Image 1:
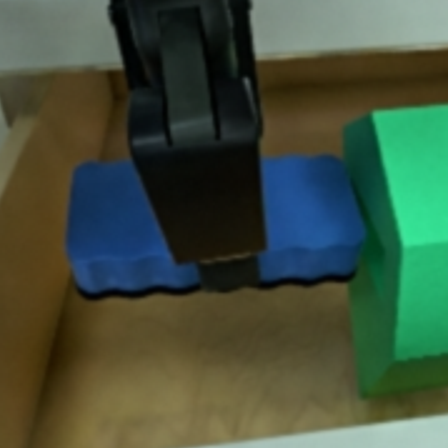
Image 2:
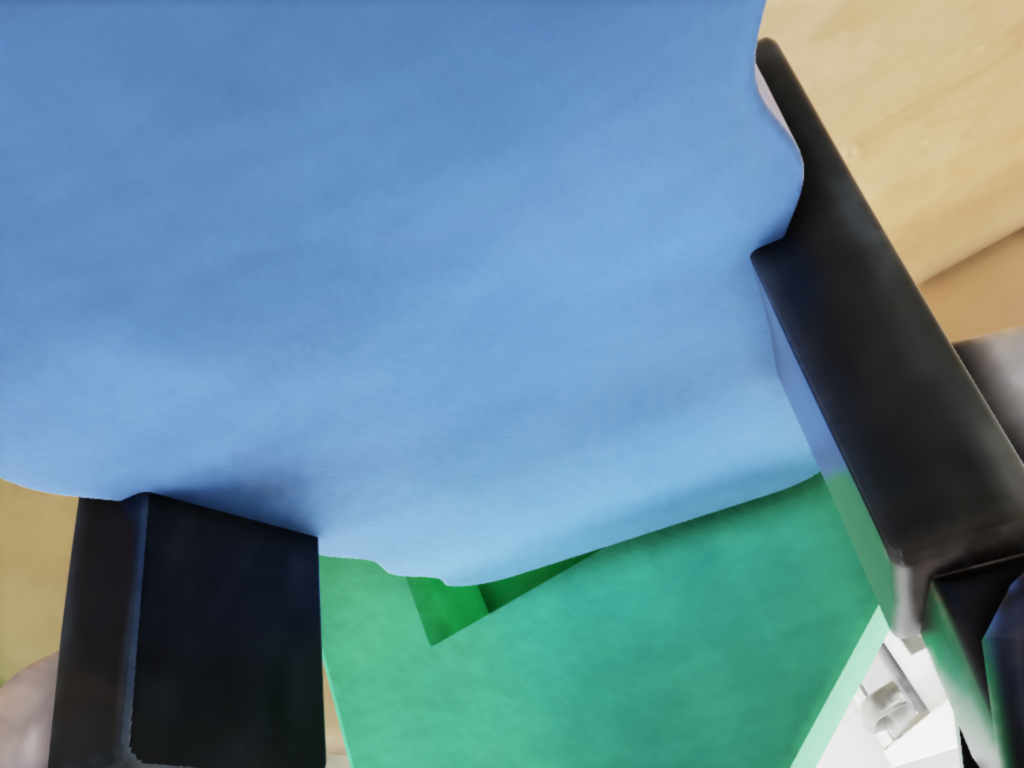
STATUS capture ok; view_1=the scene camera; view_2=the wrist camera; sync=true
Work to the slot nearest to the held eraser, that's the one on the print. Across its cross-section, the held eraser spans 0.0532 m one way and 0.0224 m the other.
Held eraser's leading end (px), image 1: (351, 215)
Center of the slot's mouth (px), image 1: (365, 234)
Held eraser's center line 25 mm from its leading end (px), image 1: (290, 218)
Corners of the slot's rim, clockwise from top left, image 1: (350, 174), (384, 250), (381, 301), (350, 222)
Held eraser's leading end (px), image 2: (615, 462)
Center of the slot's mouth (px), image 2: (554, 488)
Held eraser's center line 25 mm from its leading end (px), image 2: (559, 410)
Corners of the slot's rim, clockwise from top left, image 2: (382, 511), (674, 335), (759, 459), (429, 648)
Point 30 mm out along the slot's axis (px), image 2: (468, 413)
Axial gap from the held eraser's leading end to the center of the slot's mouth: 3.4 mm
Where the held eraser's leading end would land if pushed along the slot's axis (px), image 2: (621, 470)
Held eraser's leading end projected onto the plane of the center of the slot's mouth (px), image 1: (359, 214)
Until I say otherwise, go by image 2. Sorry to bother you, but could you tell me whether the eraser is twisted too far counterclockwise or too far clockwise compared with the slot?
Clockwise
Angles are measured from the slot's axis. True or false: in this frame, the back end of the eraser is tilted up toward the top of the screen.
False
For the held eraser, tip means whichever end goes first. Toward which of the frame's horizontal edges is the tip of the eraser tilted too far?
Toward the top edge
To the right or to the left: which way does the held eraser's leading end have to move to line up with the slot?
Left
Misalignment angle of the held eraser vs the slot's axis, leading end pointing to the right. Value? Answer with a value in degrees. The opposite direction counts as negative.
-0.8
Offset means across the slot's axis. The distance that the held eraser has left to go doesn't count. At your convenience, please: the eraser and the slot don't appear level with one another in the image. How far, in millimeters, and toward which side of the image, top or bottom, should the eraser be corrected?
Toward the bottom, 1.4 mm
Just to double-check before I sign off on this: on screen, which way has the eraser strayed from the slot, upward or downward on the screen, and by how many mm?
Upward, 1.4 mm
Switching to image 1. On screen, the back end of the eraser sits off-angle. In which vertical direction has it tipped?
Up
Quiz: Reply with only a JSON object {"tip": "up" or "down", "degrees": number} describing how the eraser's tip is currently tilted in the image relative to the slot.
{"tip": "down", "degrees": 3.3}
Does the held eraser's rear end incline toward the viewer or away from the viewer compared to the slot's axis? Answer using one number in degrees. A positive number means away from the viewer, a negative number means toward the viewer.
-3.9
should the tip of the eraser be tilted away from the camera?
no
